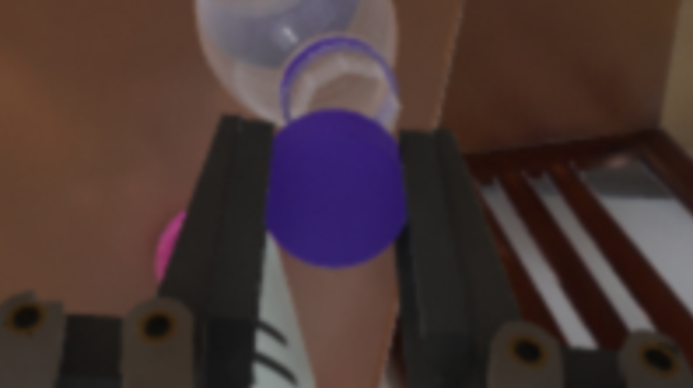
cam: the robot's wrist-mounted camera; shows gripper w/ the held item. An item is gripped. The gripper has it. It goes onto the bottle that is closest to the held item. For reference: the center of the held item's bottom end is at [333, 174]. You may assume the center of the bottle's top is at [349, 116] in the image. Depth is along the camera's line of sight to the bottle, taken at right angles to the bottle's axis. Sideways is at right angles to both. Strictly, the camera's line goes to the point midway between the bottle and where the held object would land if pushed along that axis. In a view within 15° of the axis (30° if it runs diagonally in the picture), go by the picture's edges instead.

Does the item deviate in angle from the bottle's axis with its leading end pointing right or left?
right
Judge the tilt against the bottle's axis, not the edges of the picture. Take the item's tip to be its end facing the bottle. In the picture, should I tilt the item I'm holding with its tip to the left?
Yes
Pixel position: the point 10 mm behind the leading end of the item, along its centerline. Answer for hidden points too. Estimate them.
[334, 200]
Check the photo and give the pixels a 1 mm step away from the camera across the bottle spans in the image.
3.5
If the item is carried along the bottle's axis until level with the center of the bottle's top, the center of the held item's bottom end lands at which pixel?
[313, 128]
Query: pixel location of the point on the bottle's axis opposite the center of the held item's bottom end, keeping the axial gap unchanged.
[374, 160]
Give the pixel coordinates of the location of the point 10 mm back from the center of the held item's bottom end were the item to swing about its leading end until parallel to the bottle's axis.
[344, 199]
